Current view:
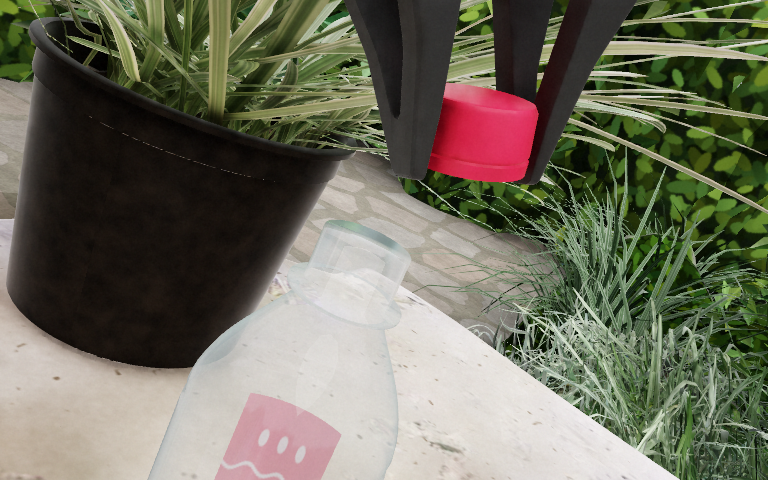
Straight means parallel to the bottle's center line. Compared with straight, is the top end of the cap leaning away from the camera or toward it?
Toward

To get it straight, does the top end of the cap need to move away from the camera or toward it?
Away

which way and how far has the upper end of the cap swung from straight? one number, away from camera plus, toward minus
-5°

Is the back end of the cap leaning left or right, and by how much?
Left, 13°

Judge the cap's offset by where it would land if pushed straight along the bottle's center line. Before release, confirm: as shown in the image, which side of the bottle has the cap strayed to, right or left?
Right

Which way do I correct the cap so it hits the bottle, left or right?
left

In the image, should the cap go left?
Yes

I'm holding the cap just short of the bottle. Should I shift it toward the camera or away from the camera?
I should shift it toward the camera.

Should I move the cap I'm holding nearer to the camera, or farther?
I should move it nearer.

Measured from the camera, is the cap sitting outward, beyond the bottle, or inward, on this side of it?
Outward
